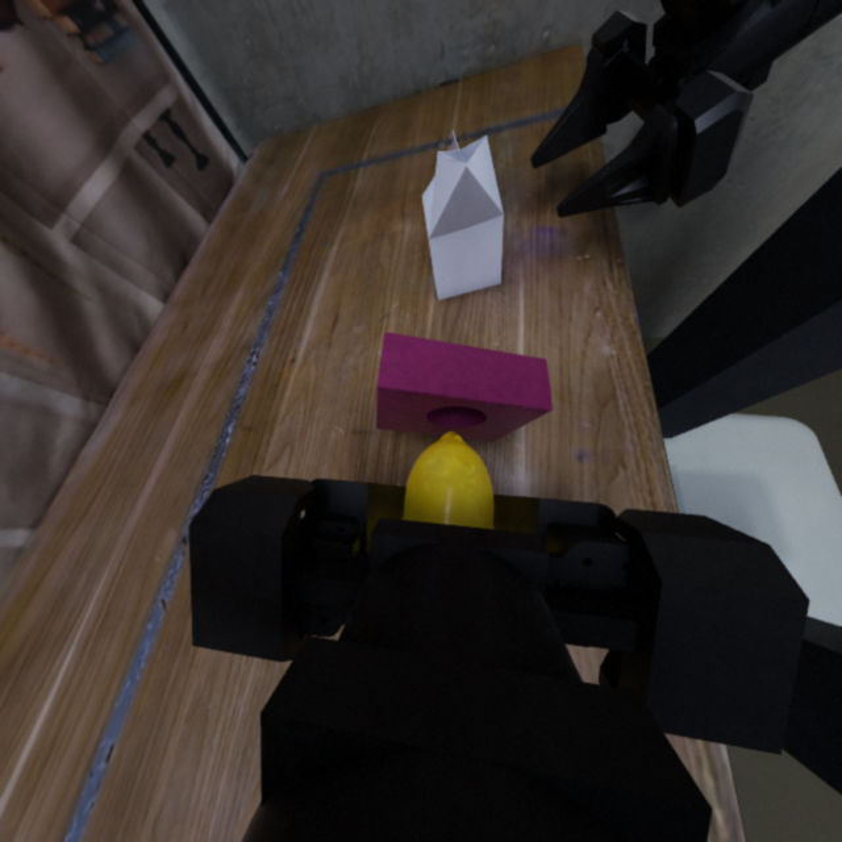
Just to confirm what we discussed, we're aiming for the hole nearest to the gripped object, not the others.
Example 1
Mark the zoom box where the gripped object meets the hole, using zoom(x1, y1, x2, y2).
zoom(400, 380, 580, 560)
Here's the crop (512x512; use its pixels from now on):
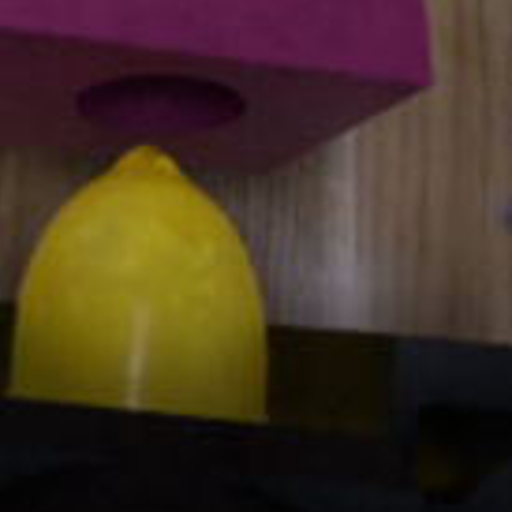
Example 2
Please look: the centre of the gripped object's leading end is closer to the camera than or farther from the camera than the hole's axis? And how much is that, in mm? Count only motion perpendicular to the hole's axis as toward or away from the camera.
Can't tell exactly from this view: probably between 9.0 mm closer and 3.0 mm farther. I'd look again from closer, or from another side.
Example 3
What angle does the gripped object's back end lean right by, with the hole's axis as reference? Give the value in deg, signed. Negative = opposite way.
-1
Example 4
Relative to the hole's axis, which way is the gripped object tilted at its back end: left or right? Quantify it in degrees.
1° left
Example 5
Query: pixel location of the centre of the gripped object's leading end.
(147, 145)
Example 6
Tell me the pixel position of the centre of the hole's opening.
(159, 108)
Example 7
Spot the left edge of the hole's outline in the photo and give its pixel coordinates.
(75, 106)
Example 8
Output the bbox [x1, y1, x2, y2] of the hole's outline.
[76, 74, 245, 134]
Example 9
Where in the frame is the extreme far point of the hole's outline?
(158, 135)
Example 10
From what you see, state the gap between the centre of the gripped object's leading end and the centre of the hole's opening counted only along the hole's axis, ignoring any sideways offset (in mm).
11.6
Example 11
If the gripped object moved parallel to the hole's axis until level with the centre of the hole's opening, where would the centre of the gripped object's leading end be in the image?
(148, 102)
